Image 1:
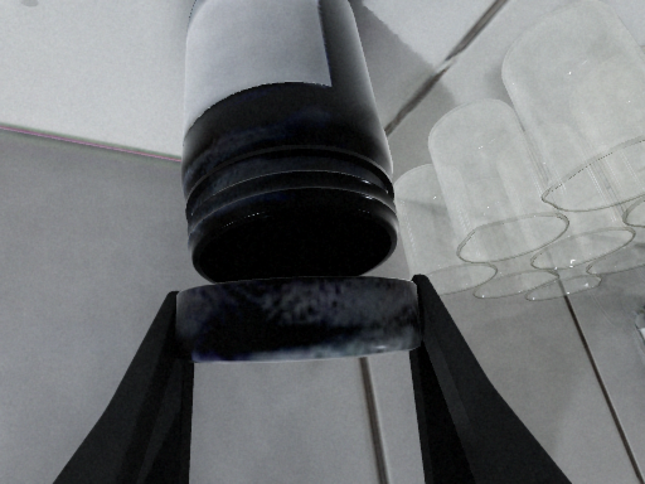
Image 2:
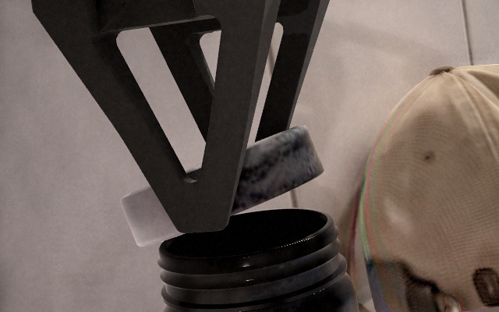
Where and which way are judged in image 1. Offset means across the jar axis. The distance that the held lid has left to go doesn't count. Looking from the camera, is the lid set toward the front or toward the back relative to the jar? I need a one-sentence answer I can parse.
It is set toward the back.
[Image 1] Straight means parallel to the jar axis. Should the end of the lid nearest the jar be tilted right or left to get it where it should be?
left
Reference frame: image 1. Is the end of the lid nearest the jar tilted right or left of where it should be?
right
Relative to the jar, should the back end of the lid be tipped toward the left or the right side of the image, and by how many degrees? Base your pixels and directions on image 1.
Toward the right side, 4 degrees
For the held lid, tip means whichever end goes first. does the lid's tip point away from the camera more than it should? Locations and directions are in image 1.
no
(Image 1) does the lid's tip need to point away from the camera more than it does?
yes
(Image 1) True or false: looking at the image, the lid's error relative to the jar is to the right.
False
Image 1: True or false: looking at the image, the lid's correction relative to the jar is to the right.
True
